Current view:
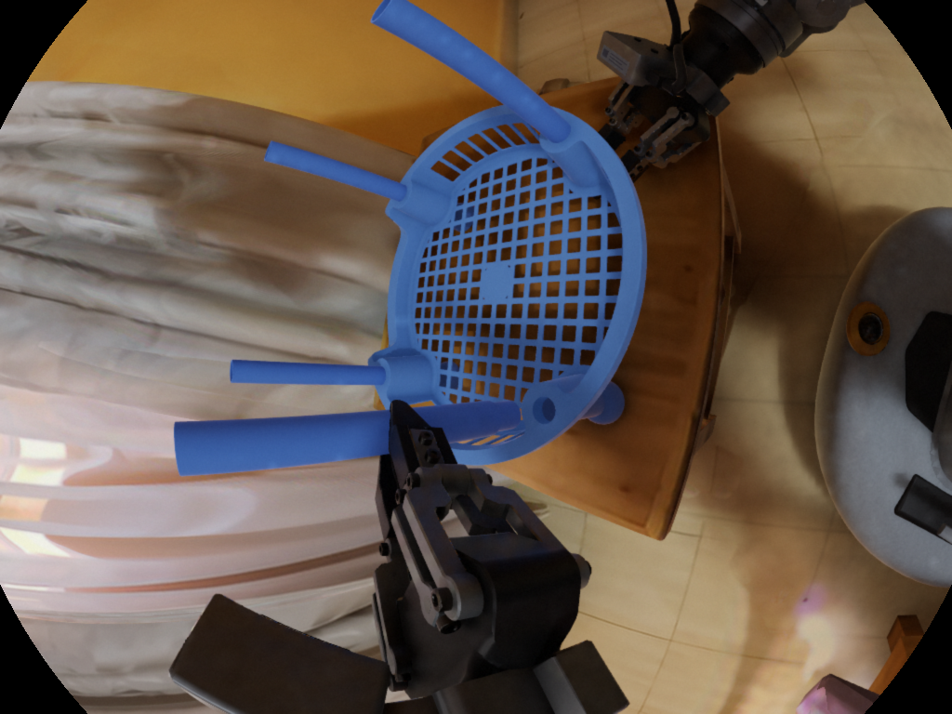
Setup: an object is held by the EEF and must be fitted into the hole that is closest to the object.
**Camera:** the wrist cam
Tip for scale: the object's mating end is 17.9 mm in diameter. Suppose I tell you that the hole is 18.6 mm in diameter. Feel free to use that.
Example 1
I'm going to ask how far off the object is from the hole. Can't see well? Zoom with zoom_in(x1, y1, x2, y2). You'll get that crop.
zoom_in(450, 300, 620, 470)
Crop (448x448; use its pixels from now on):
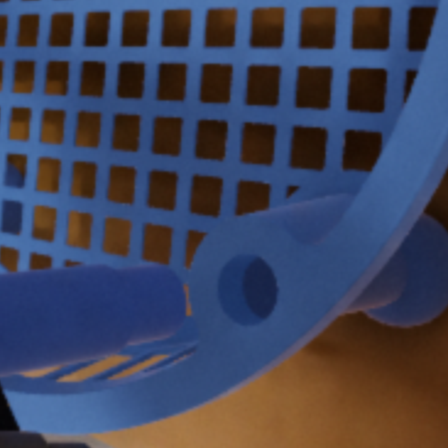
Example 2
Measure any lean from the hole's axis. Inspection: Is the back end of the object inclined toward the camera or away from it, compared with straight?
The back end is inclined 4° away from the camera.
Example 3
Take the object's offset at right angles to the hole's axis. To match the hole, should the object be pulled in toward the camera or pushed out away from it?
Pulled in
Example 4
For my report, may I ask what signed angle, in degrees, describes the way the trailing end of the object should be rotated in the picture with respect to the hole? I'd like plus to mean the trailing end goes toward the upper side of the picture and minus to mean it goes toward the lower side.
+2°
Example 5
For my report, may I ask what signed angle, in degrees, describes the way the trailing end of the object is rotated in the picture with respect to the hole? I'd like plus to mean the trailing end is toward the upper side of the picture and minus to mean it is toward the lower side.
-2°
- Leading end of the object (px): (161, 300)
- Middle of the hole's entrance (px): (246, 290)
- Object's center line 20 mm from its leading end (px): (101, 310)
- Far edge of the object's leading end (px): (134, 303)
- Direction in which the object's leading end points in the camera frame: [0.74, 0.01, 0.67]
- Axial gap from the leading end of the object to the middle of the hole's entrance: 29 mm
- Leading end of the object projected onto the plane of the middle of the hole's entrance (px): (231, 292)
